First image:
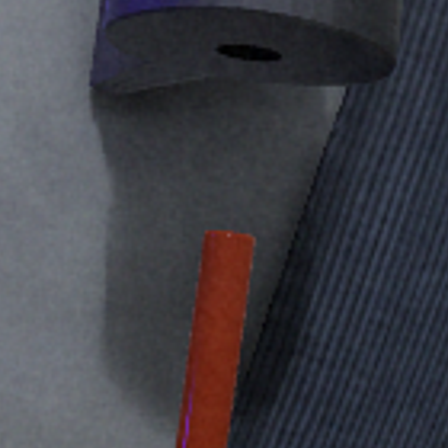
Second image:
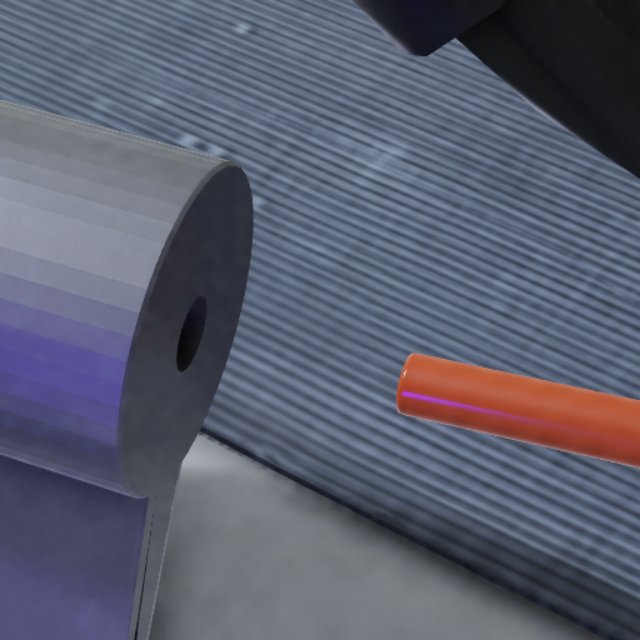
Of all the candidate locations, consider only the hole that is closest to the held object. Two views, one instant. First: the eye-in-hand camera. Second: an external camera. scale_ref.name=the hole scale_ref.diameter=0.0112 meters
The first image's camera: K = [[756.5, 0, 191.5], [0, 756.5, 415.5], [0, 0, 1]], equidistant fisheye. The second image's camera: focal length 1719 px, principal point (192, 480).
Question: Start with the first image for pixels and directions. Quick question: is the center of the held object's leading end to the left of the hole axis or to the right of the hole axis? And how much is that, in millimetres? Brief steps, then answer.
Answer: Leading end at (229, 234), hole at (249, 53)
Gap along the axis ≈ 31.4 mm
Pushed straight in, it lands at (252, 50)
Its miss has a component of 2.6 px to the right
Scale that way ≈ 6.05 px/mm
Offset = 2.6 / 6.05 = 0.4 mm
Answer: right, 0.4 mm

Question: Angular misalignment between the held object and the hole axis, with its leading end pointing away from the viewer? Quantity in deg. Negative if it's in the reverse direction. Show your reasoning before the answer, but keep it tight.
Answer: If it were straight, the held object would be seen about 90° from end-on
It's seen about 83° from end-on
Its tail end leans 90 - 83 = 7° toward the viewer, so its leading end points away from the viewer
Answer: 7

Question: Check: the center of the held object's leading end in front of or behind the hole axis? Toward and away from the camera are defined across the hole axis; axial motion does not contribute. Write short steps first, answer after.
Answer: The first image: leading end at (229, 234), hole at (249, 53)
The second image: leading end at (406, 383), hole at (191, 333)
Let g be the gap along the axis, d the offset away from the first image's camera, and s the offset to the right in the first image
s ≈ 0.4 mm
In the first image it looks 30.0 mm out along the axis: 0.97 g + 0.23 d = 30.0
In the second image it looks -1.8 mm across the axis (down is positive): 0.57 d - 0.82 s = -1.8
Solving: g = 31.5 mm, d = -2.6 mm
Answer: in front

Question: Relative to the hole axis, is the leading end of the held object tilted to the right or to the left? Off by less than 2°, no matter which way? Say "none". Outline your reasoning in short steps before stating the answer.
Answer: Leading end at (229, 234)
20 mm back along its center line: (213, 355)
If it were straight, that would be at (214, 353)
The difference has a component of 1.3 px to the left
At about 6.03 px/mm, that's 1.3 / 6.03 = 0.2 mm
Its tail end leans asin(0.2 / 20) = 1° that way, so its leading end points to the right
Answer: none

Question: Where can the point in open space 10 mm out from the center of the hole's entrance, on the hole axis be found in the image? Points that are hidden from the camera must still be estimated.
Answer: (242, 109)

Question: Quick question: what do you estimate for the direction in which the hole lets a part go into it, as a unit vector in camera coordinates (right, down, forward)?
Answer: [0.12, -0.96, -0.25]

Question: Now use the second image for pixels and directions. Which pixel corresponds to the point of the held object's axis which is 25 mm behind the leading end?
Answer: (589, 423)

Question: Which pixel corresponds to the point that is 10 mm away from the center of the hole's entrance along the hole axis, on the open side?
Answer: (258, 353)

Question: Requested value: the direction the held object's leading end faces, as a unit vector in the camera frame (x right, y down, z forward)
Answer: [-0.91, -0.23, 0.36]

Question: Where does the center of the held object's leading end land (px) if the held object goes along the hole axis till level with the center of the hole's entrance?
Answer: (192, 320)
